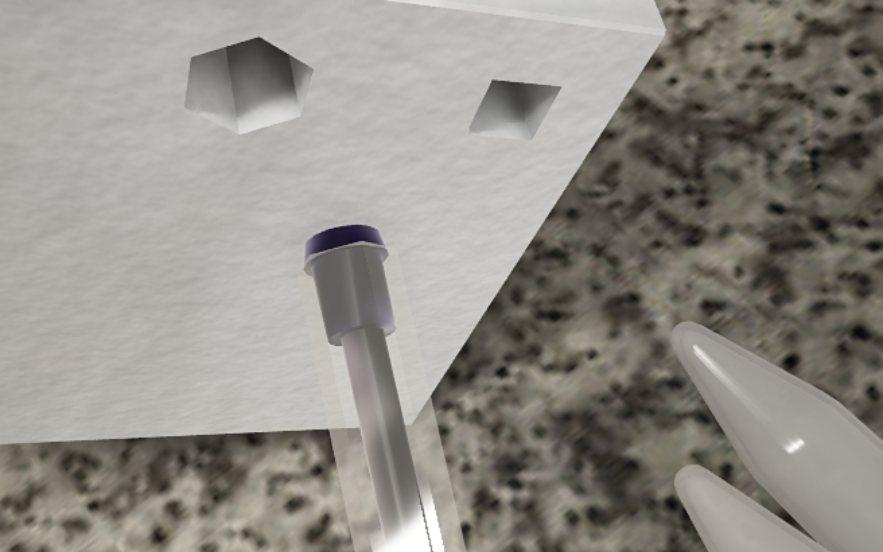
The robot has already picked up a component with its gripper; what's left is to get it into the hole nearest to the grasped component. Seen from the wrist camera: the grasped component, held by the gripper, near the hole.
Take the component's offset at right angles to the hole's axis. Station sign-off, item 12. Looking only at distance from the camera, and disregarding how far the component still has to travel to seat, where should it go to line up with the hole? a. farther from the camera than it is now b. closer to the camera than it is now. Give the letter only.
a
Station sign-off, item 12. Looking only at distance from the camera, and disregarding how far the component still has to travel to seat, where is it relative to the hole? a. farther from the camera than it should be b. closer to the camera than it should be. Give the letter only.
b
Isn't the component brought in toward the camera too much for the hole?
Yes
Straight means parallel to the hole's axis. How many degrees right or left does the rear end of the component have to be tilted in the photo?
2° left.
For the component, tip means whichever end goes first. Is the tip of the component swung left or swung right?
It's swung left.
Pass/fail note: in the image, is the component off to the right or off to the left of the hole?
Off to the right
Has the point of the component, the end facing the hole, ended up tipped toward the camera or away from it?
Toward the camera
